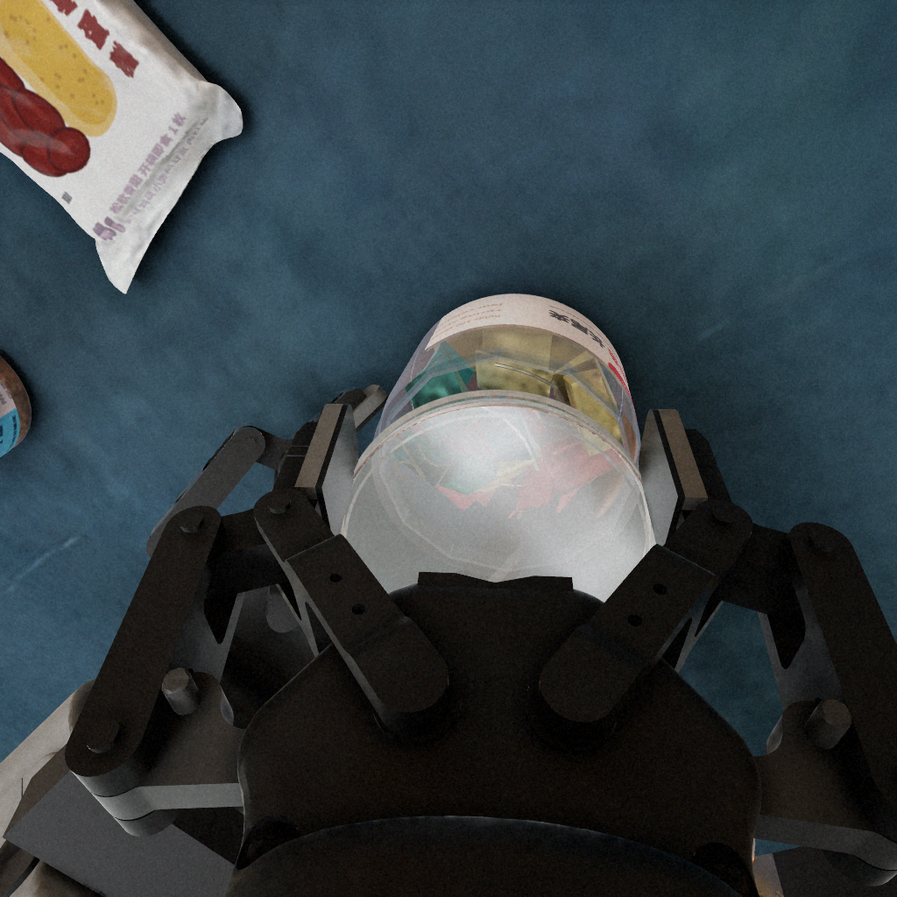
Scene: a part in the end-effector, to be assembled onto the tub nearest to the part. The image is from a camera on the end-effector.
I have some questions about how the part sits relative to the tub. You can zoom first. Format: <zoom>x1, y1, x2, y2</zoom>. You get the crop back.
<zoom>270, 240, 760, 730</zoom>
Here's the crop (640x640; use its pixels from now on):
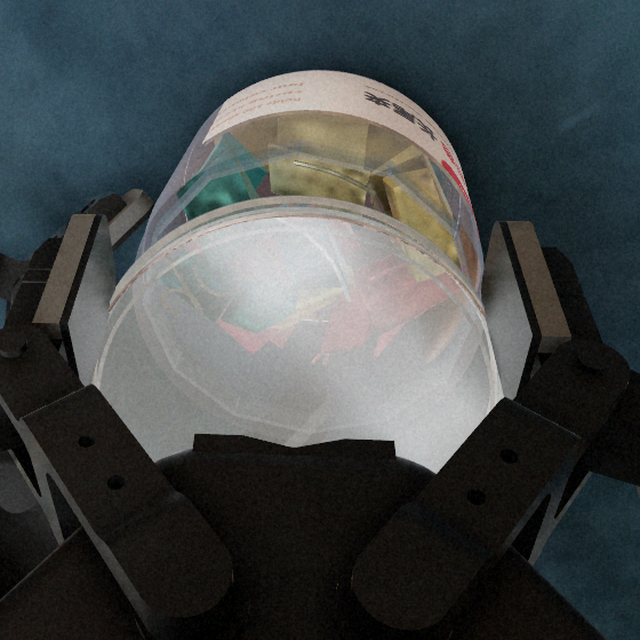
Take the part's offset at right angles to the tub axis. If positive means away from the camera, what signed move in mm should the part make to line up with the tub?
-3.9 mm
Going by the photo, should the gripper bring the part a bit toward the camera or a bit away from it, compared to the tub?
A bit toward the camera, 3.9 mm.
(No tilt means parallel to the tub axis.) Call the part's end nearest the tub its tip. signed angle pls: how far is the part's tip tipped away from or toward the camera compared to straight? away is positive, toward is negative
+10°
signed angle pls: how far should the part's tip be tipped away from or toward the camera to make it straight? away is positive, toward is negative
-10°
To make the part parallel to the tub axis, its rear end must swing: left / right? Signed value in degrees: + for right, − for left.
-5
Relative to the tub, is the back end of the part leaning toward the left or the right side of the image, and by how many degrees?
Toward the right side, 5 degrees
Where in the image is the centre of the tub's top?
(304, 306)
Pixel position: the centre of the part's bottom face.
(291, 389)
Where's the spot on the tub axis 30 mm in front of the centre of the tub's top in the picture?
(294, 374)
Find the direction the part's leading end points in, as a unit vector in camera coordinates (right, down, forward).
[0.05, -0.38, 0.92]
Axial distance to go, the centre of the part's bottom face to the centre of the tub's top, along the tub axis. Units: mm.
31.2 mm
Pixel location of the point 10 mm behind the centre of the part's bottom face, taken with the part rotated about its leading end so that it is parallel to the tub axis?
(287, 416)
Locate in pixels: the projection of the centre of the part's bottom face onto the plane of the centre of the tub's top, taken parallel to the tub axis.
(301, 317)
